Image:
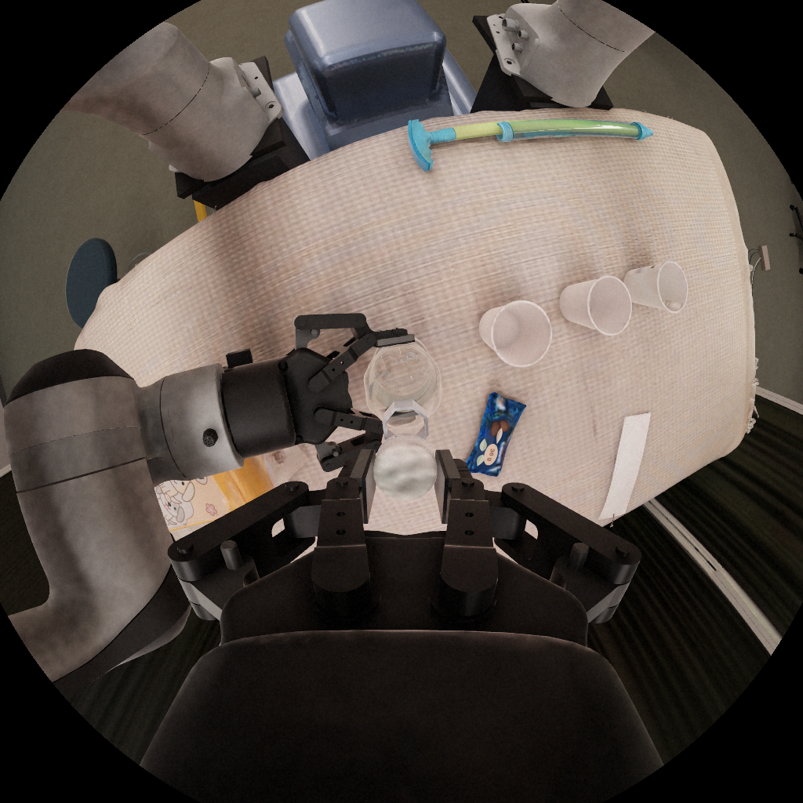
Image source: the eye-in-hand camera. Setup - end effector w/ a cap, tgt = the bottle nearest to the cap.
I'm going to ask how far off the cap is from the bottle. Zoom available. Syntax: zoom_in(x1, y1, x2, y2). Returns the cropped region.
zoom_in(330, 370, 490, 530)
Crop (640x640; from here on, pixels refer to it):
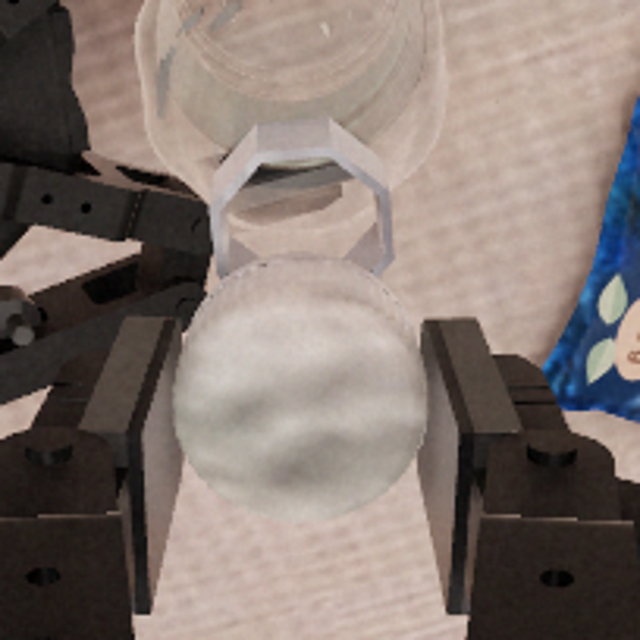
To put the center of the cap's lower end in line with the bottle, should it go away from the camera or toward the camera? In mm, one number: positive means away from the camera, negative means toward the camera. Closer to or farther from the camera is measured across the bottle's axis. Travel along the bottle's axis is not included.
-15
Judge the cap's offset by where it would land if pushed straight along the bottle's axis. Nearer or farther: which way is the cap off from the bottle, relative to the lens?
Farther
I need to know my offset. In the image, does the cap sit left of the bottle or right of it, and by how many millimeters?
Left of it, 1 mm
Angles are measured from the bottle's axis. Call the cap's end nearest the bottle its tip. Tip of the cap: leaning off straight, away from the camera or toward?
Away
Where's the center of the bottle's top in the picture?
[302, 234]
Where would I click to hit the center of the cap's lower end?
[301, 363]
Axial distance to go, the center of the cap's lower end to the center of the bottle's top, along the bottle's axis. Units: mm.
9 mm
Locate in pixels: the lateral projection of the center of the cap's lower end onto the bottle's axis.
[303, 260]
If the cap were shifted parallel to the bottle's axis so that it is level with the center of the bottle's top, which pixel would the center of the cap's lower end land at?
[299, 333]
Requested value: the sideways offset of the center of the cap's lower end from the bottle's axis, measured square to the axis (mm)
15 mm
